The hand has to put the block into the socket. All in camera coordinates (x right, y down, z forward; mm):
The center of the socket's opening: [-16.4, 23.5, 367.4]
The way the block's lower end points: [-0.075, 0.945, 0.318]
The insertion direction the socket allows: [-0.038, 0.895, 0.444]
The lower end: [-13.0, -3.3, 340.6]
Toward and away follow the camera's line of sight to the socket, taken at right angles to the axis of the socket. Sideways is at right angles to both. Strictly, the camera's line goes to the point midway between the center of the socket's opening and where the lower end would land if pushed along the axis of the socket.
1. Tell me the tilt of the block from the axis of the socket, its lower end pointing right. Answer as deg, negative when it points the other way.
-2
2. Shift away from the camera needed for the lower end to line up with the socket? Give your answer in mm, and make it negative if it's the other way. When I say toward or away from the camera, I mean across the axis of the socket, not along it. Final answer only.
12.1
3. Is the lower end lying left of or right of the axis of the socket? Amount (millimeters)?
Right, 1.7 mm
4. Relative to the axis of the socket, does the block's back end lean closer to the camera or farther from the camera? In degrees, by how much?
Farther, 8°
